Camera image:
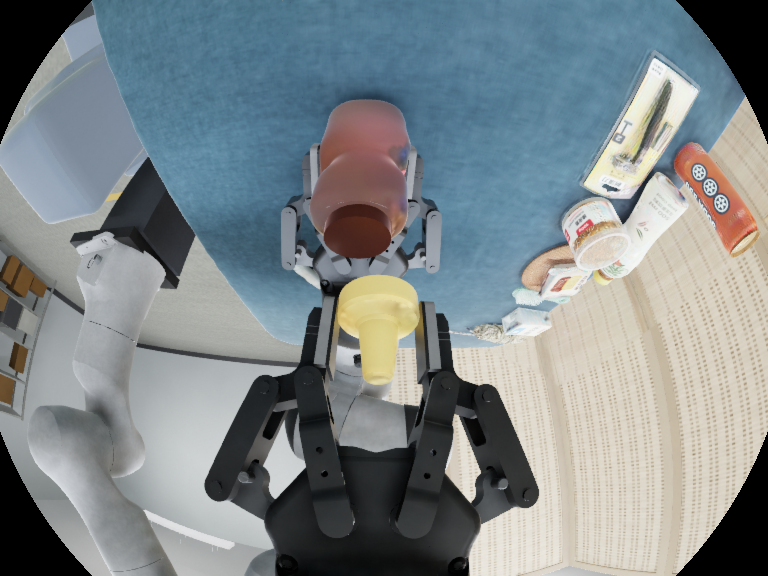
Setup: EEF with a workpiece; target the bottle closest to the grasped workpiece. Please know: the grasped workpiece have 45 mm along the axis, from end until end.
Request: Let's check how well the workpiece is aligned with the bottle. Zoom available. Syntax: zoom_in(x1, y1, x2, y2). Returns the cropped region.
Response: zoom_in(220, 190, 520, 490)
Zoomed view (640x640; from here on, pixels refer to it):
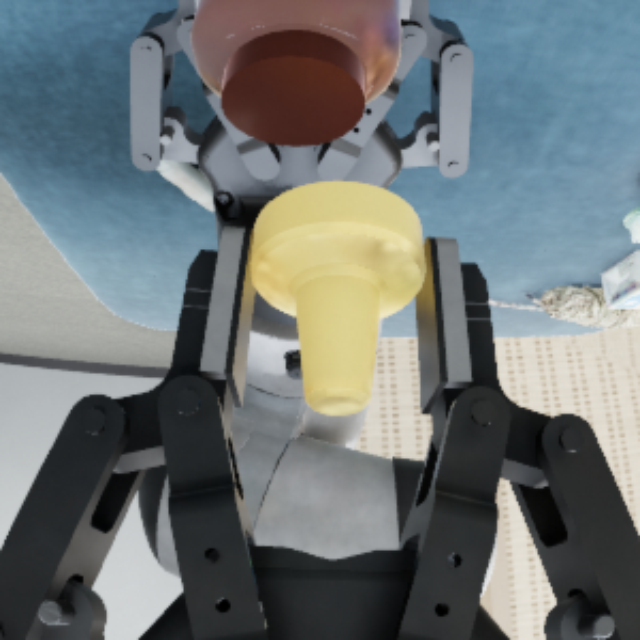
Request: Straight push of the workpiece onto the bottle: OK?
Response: No. Swing the workpiece's rear end 10 degrees away from the camera, pivoting on its leading end. Move the workpiece 12.2 mm left and 14.6 mm towards the camera. Then guide it straight on.
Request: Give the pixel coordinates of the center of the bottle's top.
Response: (292, 106)
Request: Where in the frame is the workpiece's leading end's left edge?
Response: (254, 232)
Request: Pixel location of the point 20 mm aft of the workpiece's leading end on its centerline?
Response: (337, 305)
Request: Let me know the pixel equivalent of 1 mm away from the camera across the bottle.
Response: 2.5
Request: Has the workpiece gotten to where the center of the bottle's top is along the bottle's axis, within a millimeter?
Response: no
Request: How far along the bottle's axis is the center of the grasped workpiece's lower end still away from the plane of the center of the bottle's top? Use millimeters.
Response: 28.6 mm
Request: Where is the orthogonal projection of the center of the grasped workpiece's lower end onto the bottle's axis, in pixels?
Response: (287, 205)
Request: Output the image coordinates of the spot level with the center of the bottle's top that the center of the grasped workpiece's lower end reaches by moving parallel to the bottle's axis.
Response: (338, 140)
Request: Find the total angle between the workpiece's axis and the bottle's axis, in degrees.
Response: 10
